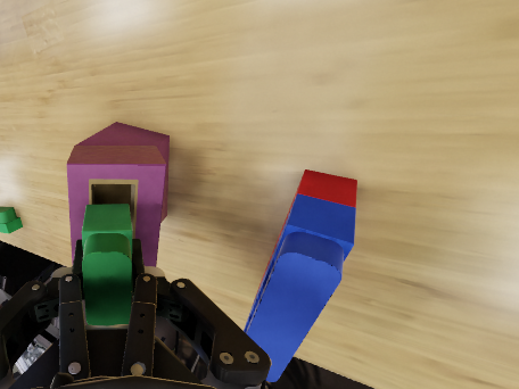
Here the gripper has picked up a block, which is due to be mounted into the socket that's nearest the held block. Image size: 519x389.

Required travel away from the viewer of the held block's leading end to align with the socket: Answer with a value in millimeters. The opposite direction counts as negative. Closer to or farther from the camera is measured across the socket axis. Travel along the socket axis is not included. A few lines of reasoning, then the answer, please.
Leading end at [108, 240], socket at [112, 222]
Gap along the axis ≈ 7.4 mm
Pushed straight in, it lands at [108, 235]
Its miss has a component of 13.3 px away from the viewer
Scale that way ≈ 1.1 px/mm
Offset = 13.3 / 1.1 = 12.1 mm
Final answer: -12.1

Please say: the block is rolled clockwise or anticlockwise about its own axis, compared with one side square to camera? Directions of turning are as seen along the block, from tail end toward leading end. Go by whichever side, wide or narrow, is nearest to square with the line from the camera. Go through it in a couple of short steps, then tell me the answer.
Across its leading end, its midline runs from [88, 241] to [128, 240]
Square to the camera, that would run from [88, 240] to [128, 241]
So it's rolled about 2° anticlockwise
Final answer: Anticlockwise

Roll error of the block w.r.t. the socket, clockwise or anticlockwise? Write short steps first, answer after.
Across its leading end, its midline runs from [88, 241] to [128, 240]
Matched to the socket, that would run from [88, 240] to [128, 241]
So it's rolled about 2° anticlockwise
Final answer: Anticlockwise

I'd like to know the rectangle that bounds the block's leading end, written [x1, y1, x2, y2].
[86, 203, 129, 273]

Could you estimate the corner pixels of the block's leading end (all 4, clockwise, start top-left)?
[86, 204], [129, 203], [128, 273], [90, 273]
